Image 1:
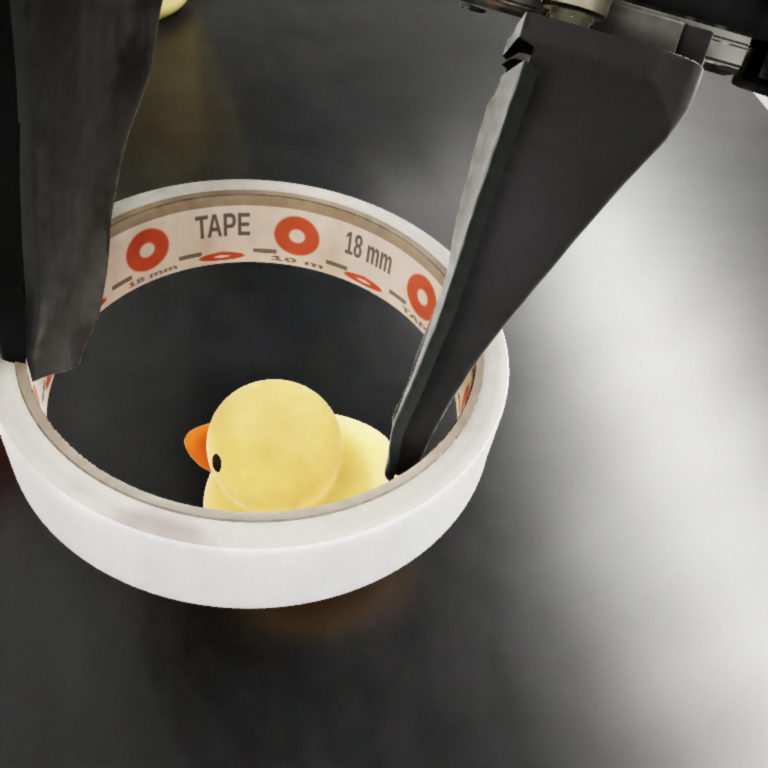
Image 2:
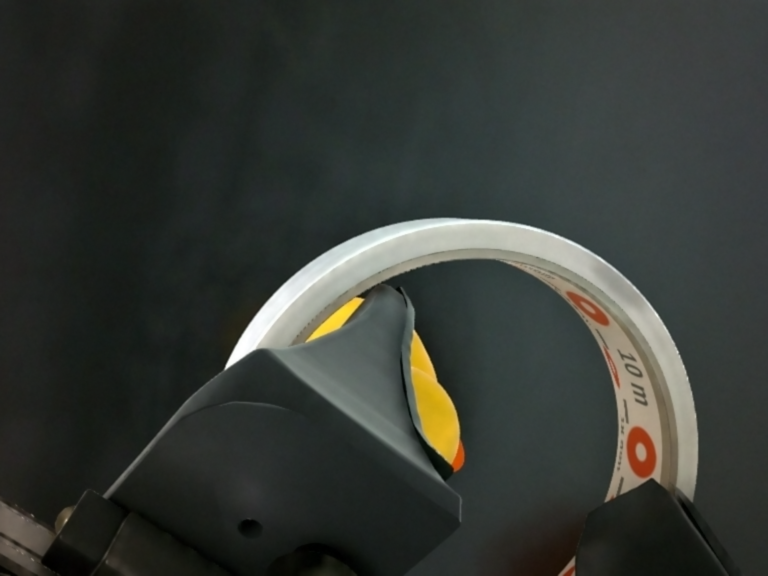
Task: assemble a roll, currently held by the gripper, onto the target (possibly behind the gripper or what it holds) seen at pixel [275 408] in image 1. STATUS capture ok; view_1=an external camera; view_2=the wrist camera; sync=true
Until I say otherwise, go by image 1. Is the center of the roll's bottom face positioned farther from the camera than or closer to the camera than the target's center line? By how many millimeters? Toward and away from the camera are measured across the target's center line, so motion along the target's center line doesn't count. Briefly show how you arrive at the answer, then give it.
Image 1: leading end at (258, 393), target at (275, 408)
Image 2: leading end at (441, 449), target at (414, 442)
Let g be the gap along the axis, d the offset away from image 1's camera, and s the offset to the right in image 1
s ≈ -3.3 mm
In image 1 it looks 2.7 mm out along the axis: 0.6 g + 0.8 d + 0.01 s = 2.7
In image 2 it looks -2.3 mm across the axis (down is positive): 0.93 d + 0.37 s = -2.3
Solving: g = 6.1 mm, d = -1.2 mm
=> closer, 1.2 mm
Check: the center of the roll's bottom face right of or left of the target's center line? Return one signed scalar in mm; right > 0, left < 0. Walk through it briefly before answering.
Leading end at (258, 393), target at (275, 408)
Gap along the axis ≈ 6.2 mm
Pushed straight on, it lands at (258, 413)
Its miss has a component of 16.9 px left
Scale that way ≈ 5.11 px/mm
Offset = 16.9 / 5.11 = 3.3 mm
=> -3.3
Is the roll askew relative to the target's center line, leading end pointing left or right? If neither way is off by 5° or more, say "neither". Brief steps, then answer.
Leading end at (258, 393)
10 mm back along its center line: (258, 357)
If it were straight, that would be at (257, 359)
The difference has a component of 1.2 px right
At about 5.57 px/mm, that's 1.2 / 5.57 = 0.2 mm
Its tail end leans asin(0.2 / 10) = 1° that way, so its leading end points left
=> neither
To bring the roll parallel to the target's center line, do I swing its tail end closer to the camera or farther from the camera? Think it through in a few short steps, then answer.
Leading end at (258, 393)
10 mm back along its center line: (258, 357)
If it were straight, that would be at (257, 359)
The difference has a component of 2.7 px farther from the camera
At about 4.19 px/mm, that's 2.7 / 4.19 = 0.6 mm
Its tail end leans asin(0.6 / 10) = 3° that way, so its leading end points closer to the camera
=> closer
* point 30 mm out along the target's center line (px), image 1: (275, 301)
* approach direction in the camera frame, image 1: [-0.11, 0.62, 0.77]
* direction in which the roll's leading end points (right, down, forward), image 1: [-0.12, 0.67, 0.73]
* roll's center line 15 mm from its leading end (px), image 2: (467, 476)
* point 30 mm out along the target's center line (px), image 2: (471, 489)
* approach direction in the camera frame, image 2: [-0.27, -0.06, 0.96]
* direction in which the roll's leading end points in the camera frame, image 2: [-0.23, -0.11, 0.97]
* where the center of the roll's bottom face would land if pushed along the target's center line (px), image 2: (431, 441)
